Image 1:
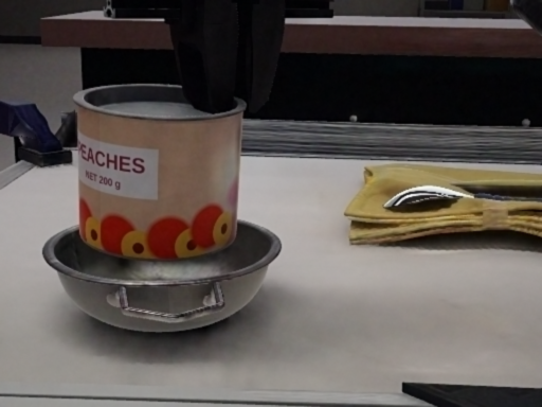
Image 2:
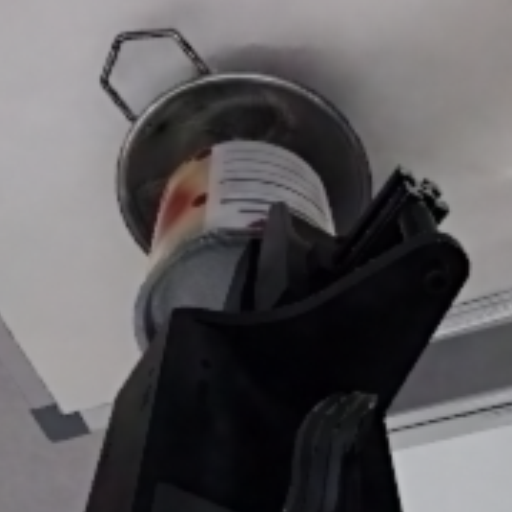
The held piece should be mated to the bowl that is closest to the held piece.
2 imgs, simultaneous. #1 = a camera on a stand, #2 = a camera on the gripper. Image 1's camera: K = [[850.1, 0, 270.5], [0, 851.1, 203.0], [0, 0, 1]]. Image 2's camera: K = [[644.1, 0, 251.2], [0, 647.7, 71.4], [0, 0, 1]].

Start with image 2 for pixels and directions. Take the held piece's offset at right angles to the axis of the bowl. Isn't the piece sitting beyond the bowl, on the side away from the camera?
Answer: Yes

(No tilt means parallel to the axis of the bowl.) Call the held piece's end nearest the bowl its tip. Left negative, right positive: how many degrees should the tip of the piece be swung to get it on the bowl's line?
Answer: 4.0°

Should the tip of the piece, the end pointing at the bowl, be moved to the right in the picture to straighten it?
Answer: Yes

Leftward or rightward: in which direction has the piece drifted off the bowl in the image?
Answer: Rightward
